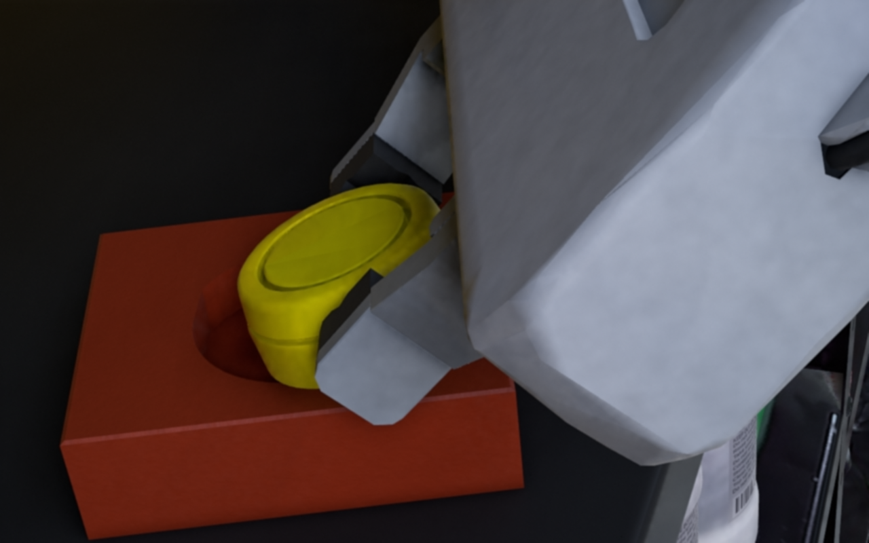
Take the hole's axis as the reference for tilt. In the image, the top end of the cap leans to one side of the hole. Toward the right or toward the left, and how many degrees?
Toward the left, 16°
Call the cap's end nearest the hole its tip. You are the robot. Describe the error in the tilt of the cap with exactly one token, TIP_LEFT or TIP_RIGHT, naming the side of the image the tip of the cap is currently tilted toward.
TIP_RIGHT
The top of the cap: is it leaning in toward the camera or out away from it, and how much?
Out away from the camera, 8 degrees
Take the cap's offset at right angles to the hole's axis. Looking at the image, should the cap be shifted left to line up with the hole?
Yes
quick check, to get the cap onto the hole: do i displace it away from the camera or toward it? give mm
away from the camera, 20 mm
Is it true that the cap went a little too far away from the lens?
No
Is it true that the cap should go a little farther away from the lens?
Yes
